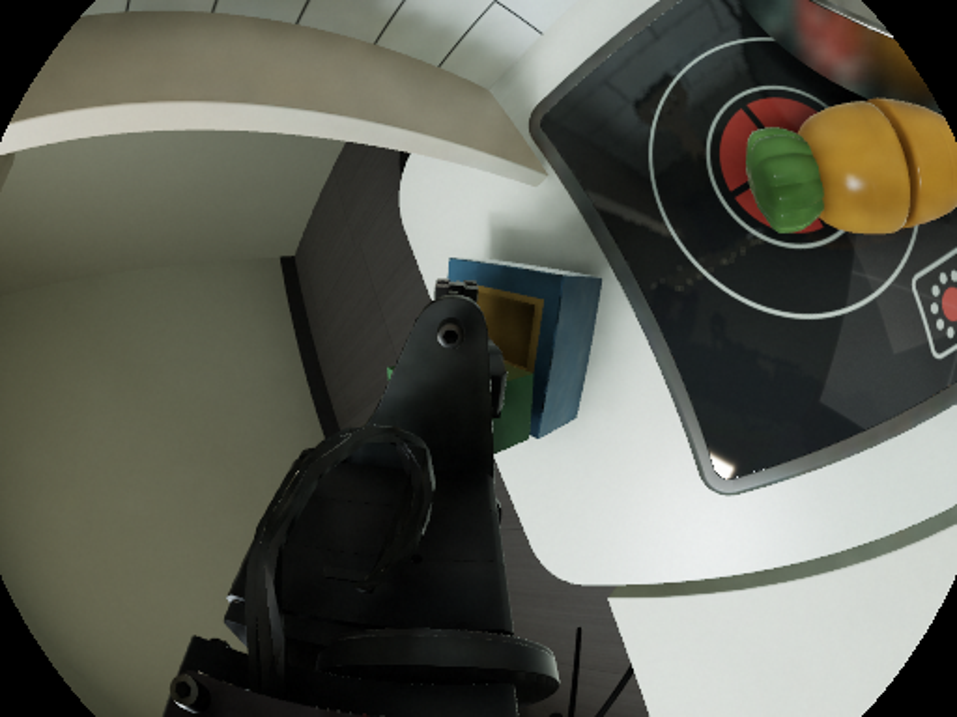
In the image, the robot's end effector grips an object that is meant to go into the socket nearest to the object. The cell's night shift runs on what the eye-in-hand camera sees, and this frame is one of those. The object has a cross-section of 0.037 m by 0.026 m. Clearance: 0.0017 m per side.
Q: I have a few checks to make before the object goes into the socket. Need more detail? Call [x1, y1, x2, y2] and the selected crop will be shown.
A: [400, 260, 720, 580]
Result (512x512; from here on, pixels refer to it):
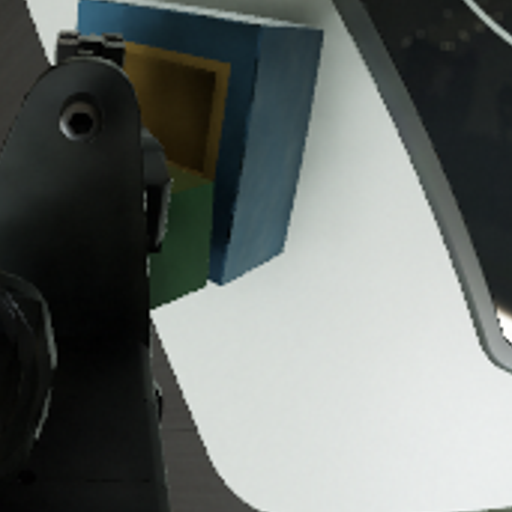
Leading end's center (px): (157, 211)
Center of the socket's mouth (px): (146, 113)
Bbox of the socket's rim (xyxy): [90, 45, 216, 190]
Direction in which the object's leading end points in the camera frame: [0.79, -0.17, 0.59]
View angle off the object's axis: 52°
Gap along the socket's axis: 7.0 mm
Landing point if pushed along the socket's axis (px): (175, 205)

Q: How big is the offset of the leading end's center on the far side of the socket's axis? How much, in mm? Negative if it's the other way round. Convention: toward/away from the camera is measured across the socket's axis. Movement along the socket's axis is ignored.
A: -2.5

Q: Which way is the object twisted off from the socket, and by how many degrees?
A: Counterclockwise, 4°

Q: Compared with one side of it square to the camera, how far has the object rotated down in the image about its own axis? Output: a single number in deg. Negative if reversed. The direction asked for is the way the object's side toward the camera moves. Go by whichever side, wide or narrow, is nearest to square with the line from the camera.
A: +28

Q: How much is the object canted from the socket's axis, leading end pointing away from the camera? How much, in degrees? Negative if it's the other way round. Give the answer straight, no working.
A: -8

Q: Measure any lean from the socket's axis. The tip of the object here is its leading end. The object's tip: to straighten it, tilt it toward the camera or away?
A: Away, by 8°.
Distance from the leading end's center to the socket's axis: 25.1 mm
